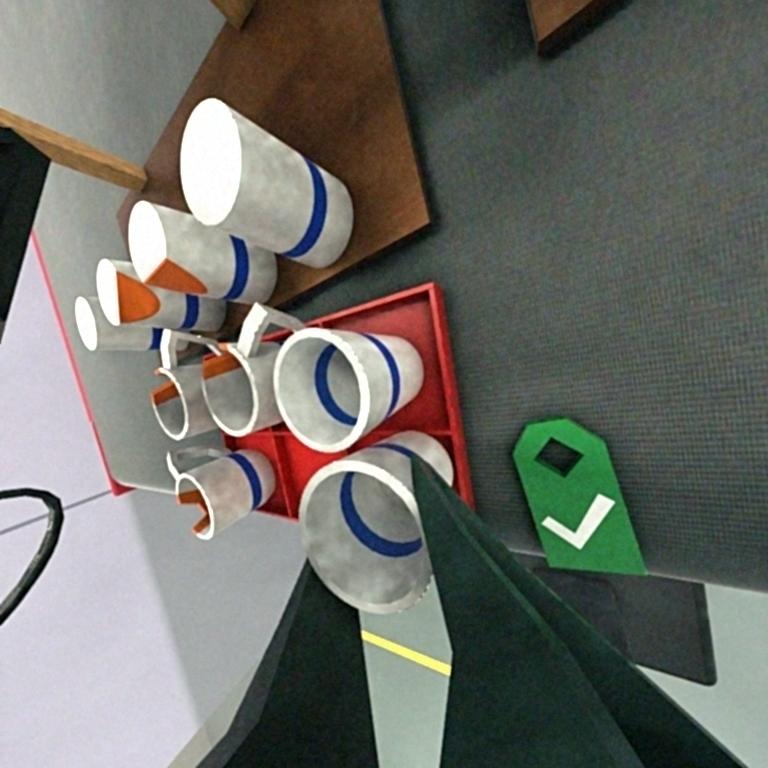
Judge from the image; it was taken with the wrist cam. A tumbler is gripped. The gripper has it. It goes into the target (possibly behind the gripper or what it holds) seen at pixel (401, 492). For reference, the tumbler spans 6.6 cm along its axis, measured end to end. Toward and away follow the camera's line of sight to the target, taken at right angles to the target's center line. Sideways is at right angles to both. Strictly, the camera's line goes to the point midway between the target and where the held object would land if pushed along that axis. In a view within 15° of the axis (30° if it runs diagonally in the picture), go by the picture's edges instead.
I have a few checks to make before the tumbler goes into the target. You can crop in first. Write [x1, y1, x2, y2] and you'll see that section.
[260, 300, 670, 710]
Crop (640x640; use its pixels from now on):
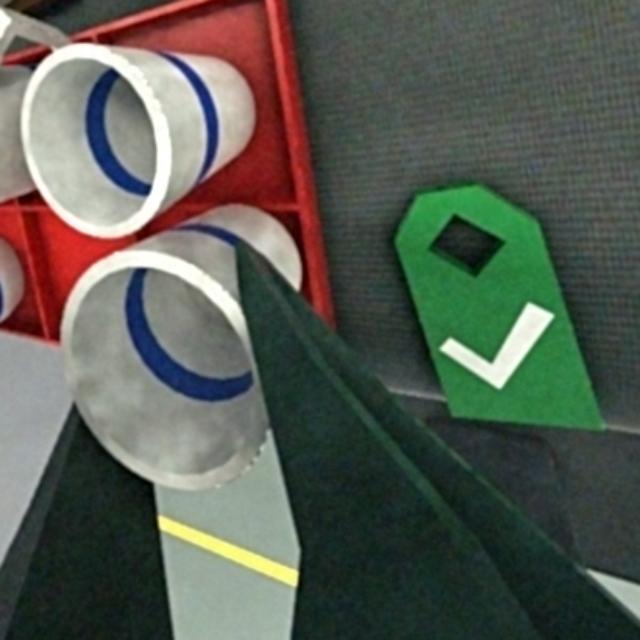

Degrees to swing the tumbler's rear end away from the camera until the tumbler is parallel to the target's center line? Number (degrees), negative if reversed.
10

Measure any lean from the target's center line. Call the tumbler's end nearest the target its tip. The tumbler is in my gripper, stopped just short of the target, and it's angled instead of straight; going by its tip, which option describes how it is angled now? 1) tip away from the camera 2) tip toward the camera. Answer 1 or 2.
1

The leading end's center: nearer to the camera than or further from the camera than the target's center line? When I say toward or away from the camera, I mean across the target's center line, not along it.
Nearer
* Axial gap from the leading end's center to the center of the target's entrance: 5.5 mm
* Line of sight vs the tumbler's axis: 26°

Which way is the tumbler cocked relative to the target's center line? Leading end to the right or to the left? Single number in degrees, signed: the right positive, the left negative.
-1
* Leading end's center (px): [240, 263]
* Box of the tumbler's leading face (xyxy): [186, 204, 301, 323]
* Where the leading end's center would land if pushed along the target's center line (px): [245, 256]
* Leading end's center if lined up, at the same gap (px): [214, 307]
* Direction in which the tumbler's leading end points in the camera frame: [0.39, -0.04, 0.92]
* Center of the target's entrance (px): [220, 300]
